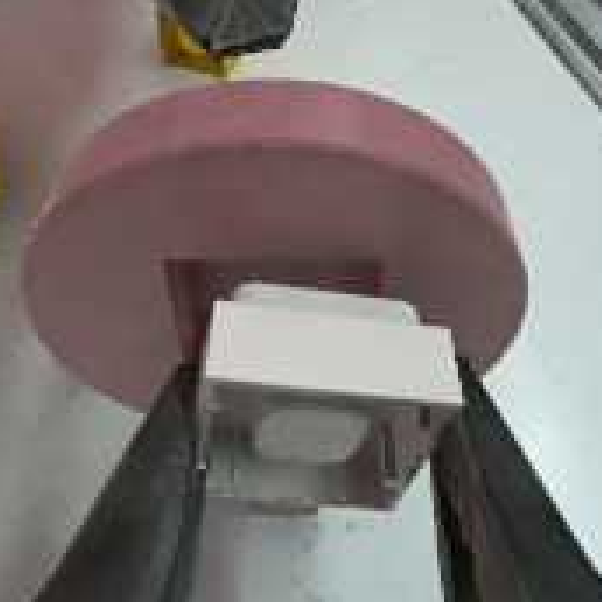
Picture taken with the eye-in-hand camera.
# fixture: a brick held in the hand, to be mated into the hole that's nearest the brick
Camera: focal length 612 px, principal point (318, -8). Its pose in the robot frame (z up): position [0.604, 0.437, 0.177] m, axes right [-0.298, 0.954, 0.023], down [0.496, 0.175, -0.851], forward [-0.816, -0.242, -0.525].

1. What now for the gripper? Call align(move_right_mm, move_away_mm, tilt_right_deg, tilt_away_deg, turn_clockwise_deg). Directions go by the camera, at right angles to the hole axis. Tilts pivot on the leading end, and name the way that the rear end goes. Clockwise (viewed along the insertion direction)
align(-5.5, 4.6, 0, 1, -12)
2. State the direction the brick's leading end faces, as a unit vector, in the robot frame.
[-0.95, -0.31, -0.01]
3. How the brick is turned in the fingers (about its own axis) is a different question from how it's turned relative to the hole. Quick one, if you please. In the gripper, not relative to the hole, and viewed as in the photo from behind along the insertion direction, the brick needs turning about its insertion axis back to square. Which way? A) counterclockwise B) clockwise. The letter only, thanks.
A
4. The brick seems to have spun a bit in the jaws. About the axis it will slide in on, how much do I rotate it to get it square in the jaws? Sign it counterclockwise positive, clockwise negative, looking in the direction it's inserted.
12°
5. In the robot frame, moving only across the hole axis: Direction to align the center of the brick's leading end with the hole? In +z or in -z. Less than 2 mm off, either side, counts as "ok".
-z
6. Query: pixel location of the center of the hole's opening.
(275, 322)
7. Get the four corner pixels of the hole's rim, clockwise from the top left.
(162, 258), (383, 259), (370, 375), (185, 374)
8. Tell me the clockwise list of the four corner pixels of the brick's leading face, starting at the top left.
(234, 277), (423, 301), (373, 397), (209, 380)
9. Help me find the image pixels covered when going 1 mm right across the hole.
6.2
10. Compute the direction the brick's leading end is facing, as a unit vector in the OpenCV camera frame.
[-0.01, -0.52, 0.86]
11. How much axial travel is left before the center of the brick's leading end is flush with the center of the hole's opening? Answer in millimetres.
5.7 mm
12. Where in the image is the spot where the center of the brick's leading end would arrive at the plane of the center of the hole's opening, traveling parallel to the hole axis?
(310, 306)
